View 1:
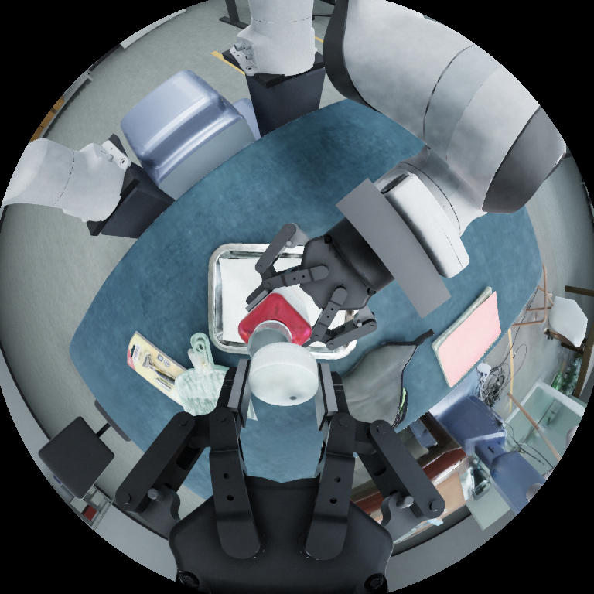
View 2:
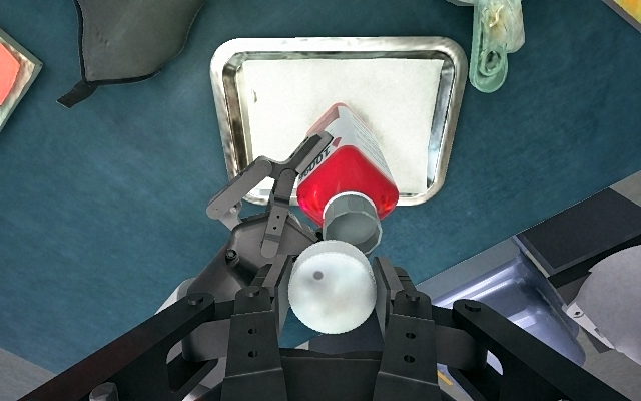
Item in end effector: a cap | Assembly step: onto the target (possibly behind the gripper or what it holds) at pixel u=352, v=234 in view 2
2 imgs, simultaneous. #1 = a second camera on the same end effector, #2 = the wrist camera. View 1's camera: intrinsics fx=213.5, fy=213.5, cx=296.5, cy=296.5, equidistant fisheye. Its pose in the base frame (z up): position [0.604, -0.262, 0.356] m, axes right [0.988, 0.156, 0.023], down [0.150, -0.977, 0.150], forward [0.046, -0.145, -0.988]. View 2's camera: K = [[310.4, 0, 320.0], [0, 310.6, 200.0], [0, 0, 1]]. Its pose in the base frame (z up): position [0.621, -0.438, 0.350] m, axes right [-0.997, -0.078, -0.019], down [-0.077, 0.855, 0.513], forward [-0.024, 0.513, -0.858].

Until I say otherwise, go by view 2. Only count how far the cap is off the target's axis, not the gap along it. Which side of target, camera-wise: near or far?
Far.
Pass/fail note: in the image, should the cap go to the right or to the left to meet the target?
To the right
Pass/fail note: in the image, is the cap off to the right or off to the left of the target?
Off to the left
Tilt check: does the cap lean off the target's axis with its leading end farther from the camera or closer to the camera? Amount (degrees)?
20 degrees farther
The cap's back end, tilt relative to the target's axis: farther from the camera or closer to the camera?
closer
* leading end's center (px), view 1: (284,366)
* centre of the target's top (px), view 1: (269,348)
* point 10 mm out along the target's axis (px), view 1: (268,354)
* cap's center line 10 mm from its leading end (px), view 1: (283,378)
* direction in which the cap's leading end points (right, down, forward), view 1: [-0.01, -0.47, 0.88]
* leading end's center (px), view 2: (332,277)
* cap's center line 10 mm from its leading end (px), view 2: (332,287)
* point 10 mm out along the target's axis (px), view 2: (353,245)
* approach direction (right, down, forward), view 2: [0.02, -0.51, 0.86]
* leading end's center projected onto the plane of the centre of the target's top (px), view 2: (331,238)
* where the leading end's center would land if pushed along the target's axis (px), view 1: (285,346)
